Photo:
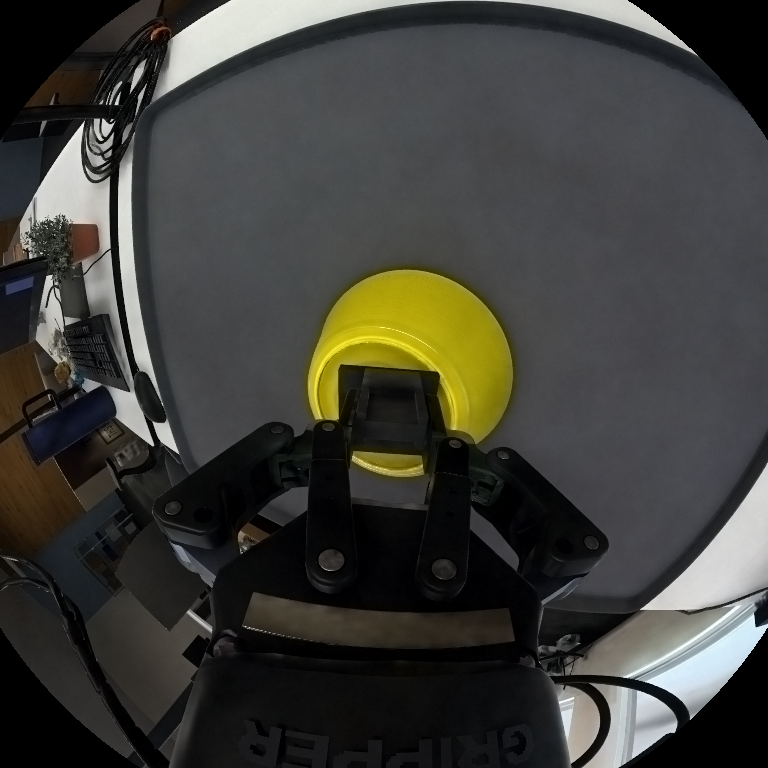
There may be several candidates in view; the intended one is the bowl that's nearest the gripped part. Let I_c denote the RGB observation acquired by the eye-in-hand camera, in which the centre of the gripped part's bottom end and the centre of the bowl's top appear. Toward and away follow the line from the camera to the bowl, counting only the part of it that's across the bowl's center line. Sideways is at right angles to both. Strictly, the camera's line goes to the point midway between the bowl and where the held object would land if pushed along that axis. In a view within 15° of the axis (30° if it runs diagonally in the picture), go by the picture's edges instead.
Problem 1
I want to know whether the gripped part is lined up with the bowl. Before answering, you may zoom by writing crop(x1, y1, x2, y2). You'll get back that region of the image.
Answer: crop(260, 210, 590, 540)
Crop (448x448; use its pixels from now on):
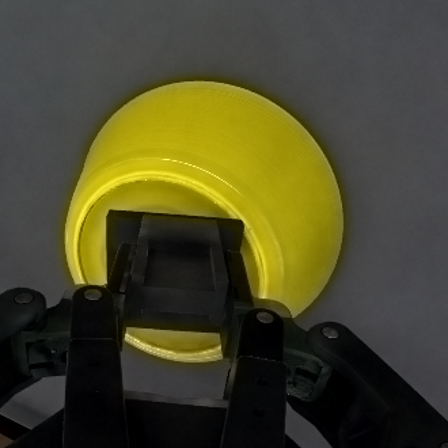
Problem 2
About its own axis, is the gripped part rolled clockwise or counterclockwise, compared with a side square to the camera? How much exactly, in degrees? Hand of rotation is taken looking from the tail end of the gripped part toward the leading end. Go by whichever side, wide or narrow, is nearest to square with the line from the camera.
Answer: 2° clockwise
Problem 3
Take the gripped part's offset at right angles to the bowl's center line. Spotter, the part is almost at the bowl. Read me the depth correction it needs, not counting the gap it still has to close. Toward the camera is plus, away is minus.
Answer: -13 mm
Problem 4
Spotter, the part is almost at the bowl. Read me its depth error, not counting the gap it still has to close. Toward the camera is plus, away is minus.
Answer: +13 mm
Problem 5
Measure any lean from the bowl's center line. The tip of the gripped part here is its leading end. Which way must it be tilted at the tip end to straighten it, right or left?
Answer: right
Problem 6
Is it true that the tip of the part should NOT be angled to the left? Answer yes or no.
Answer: yes
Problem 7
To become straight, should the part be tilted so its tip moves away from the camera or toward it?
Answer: It should be tilted so its tip moves toward the camera.
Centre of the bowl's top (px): [163, 272]
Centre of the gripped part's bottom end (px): [170, 274]
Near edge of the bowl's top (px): [228, 183]
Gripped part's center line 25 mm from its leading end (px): [169, 305]
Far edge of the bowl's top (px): [115, 335]
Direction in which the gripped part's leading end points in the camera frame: [0.02, -0.42, 0.91]
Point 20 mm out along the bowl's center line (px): [147, 292]
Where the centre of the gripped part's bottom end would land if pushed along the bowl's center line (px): [181, 259]
